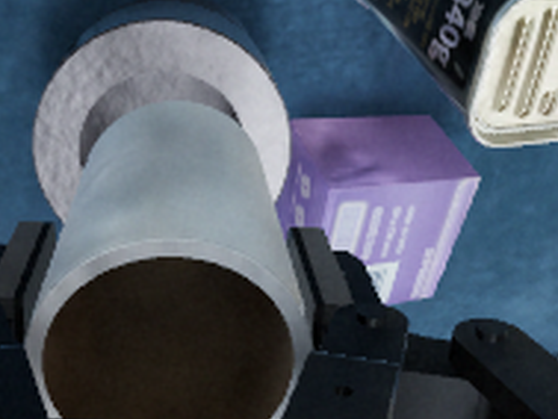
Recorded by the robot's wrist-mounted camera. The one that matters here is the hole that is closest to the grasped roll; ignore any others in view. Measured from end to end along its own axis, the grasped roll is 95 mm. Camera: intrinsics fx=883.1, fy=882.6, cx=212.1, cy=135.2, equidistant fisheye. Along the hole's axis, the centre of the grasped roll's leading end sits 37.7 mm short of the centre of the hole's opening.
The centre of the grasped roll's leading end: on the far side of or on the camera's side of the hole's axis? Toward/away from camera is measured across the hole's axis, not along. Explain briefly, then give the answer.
Leading end at x=173, y=185, hole at x=161, y=149
Gap along the axis ≈ 37.7 mm
Pushed straight in, it lands at x=174, y=144
Its miss has a component of 5.3 px towards the camera
Scale that way ≈ 3.16 px/mm
Offset = 5.3 / 3.16 = 1.7 mm
=> Camera's side

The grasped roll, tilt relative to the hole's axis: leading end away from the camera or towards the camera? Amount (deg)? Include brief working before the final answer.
If it were straight, the grasped roll would be seen about 19° from end-on
It's seen about 18° from end-on
Its tail end leans 19 - 18 = 1° towards the camera, so its leading end points away from the camera
=> 1 degree away

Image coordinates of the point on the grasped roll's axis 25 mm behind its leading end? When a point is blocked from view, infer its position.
x=172, y=218
